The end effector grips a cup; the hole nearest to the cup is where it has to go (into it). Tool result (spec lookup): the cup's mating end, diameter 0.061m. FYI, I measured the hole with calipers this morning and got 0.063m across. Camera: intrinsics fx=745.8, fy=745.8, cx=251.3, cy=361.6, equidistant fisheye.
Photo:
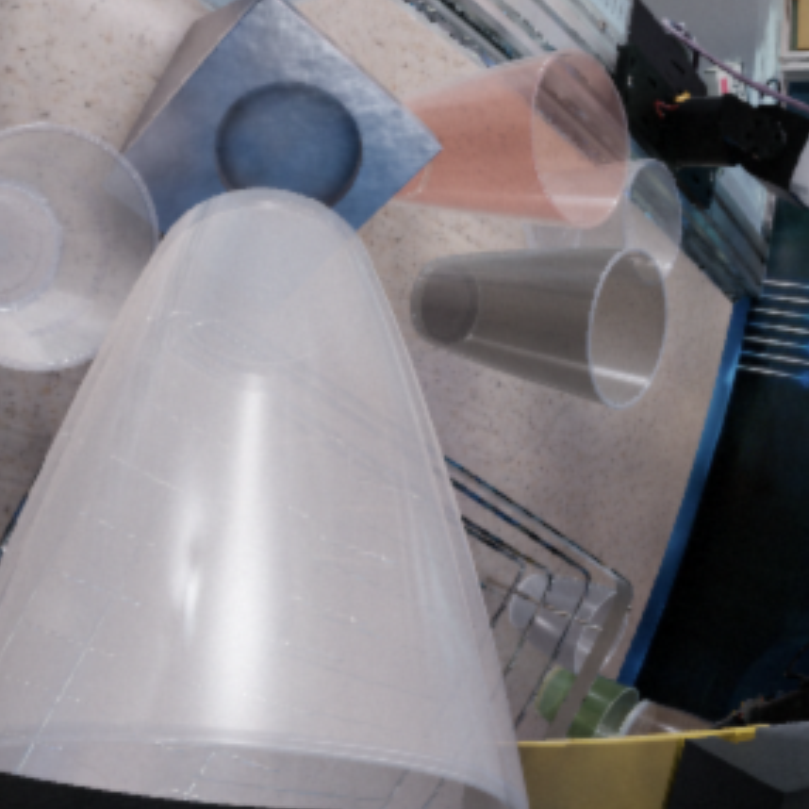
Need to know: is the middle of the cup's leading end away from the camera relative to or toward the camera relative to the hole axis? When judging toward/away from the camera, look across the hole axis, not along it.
toward
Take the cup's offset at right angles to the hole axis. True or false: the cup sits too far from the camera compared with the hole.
False
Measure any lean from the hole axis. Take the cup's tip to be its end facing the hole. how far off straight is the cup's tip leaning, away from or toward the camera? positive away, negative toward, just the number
-3.7°
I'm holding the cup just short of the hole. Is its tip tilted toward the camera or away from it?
Toward the camera.
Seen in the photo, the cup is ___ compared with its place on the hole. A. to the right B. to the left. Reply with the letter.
B
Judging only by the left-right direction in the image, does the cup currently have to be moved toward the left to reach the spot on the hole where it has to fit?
No
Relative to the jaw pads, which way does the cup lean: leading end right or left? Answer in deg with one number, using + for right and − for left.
-0.7
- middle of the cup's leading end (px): (262, 286)
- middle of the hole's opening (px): (287, 153)
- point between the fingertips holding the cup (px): (227, 760)
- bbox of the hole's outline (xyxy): [213, 81, 362, 220]
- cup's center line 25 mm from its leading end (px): (258, 342)
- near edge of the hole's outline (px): (288, 81)
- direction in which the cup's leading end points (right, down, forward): [0.05, -0.62, 0.78]
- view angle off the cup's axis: 32.6 degrees
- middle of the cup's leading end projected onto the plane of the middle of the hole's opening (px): (269, 139)
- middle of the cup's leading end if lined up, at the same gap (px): (290, 305)
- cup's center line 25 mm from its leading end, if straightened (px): (259, 337)
